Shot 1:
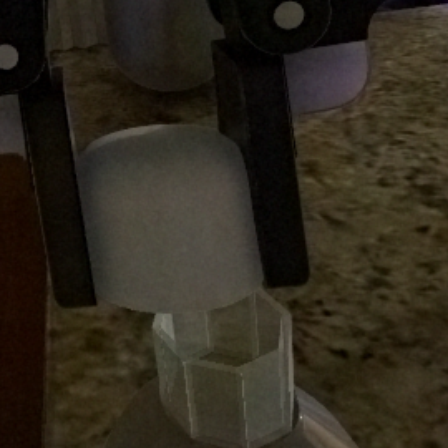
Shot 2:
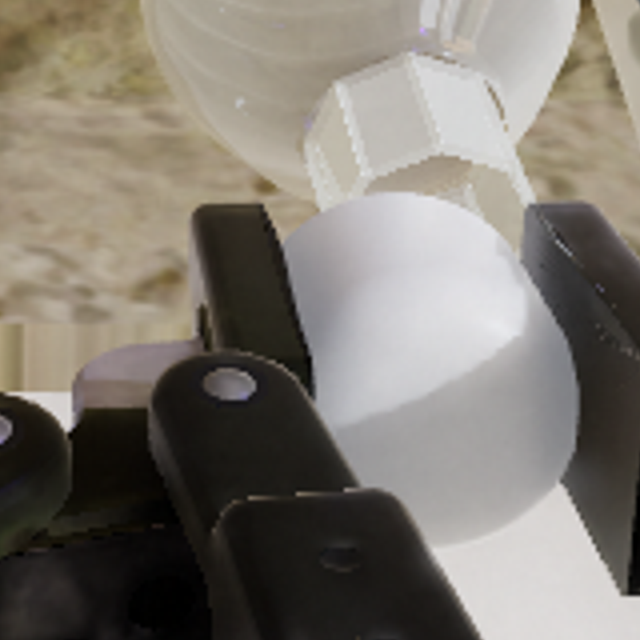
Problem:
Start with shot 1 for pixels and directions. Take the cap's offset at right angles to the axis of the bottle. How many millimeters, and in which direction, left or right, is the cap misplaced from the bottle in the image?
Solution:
6.8 mm, left

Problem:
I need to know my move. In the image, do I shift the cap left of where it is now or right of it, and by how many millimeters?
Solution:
Right of it, 6.8 mm

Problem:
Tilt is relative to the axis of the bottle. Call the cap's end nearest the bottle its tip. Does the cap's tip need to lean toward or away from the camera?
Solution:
It needs to lean away from the camera.

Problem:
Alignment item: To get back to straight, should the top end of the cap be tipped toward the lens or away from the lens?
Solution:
The top end should be tipped 15° toward the lens.

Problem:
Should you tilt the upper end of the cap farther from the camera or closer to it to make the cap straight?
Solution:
closer

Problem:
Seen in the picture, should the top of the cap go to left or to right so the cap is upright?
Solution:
right

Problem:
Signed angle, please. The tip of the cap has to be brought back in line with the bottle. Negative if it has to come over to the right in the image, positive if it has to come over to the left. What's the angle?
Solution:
2°

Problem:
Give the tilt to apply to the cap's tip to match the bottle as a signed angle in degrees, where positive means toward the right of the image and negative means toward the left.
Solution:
-2°

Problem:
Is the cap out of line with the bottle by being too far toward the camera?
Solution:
Yes

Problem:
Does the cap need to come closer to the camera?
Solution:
No.
